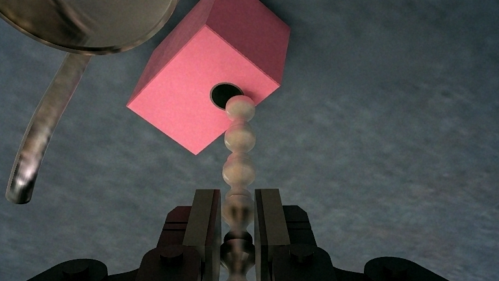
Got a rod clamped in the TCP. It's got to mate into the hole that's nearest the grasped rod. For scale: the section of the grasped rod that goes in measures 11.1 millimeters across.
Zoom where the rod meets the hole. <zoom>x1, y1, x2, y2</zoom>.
<zoom>170, 60, 290, 180</zoom>
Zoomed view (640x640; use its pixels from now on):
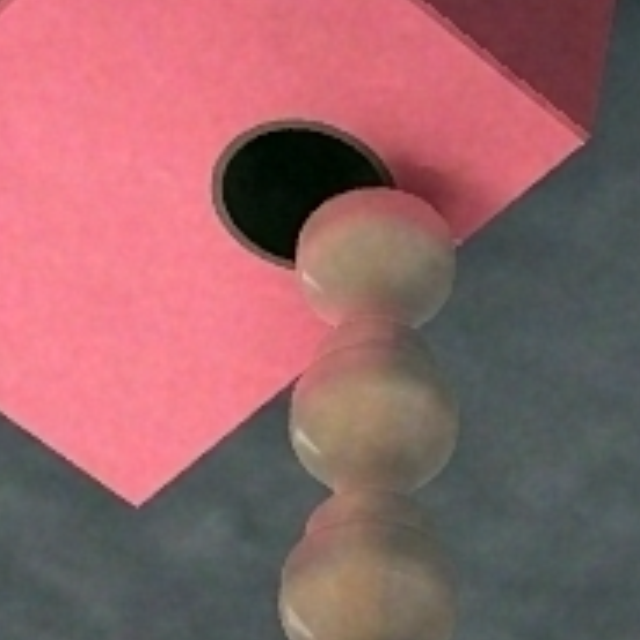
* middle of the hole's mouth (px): (304, 197)
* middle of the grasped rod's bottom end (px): (376, 241)
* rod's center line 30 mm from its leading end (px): (369, 550)
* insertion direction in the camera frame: [0.15, -0.66, 0.74]
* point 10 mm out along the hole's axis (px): (278, 285)
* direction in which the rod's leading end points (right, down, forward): [0.00, -0.69, 0.72]
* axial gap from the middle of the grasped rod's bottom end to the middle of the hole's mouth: 3.6 mm
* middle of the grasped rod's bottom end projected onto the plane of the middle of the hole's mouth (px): (384, 210)

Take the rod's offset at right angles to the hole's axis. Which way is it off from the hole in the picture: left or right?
Right

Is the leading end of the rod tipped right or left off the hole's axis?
left
